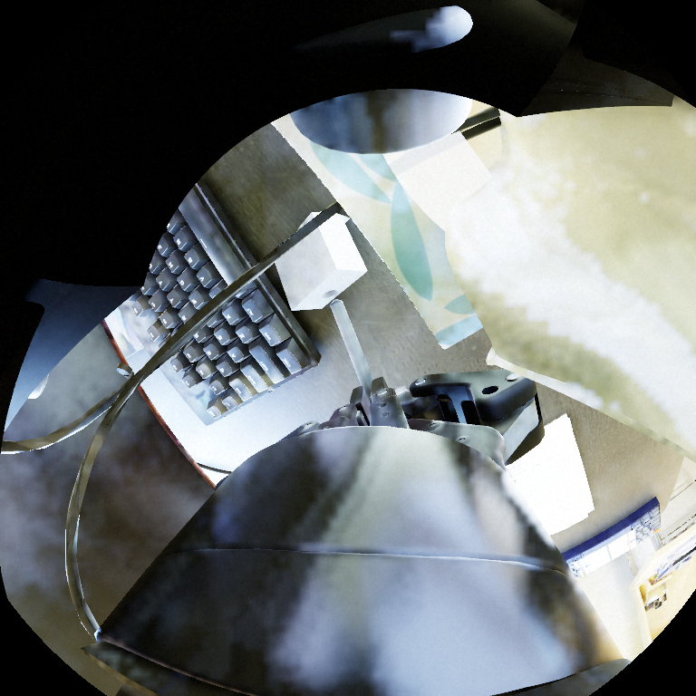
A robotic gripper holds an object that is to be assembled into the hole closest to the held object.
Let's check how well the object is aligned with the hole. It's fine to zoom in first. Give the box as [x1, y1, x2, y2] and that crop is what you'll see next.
[290, 250, 390, 350]
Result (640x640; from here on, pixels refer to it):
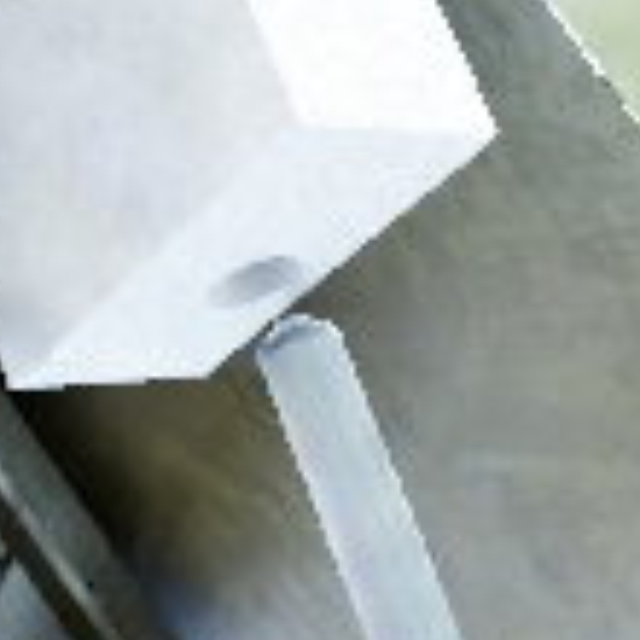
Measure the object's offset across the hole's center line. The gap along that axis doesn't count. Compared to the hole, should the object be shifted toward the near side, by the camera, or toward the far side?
Toward the near side, 9 mm.
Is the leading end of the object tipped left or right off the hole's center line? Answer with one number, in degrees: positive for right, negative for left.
1
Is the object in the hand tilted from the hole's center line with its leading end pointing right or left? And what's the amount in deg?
1 degree right
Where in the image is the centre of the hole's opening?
x=253, y=282
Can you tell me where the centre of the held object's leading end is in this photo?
x=288, y=320
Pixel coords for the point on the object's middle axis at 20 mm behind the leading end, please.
x=358, y=497
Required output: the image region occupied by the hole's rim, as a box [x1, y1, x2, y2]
[205, 255, 302, 308]
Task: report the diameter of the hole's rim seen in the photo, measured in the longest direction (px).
103
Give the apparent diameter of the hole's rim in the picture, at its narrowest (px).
37
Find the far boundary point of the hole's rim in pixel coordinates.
x=261, y=299
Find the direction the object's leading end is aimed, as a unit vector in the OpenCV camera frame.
[-0.36, -0.92, 0.17]
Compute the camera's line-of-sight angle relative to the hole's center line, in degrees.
69
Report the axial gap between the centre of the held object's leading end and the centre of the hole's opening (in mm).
2
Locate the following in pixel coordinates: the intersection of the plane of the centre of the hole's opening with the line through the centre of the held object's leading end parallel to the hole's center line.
x=281, y=305
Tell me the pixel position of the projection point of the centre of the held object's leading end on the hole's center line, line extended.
x=260, y=298
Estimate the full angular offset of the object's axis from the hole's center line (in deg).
1
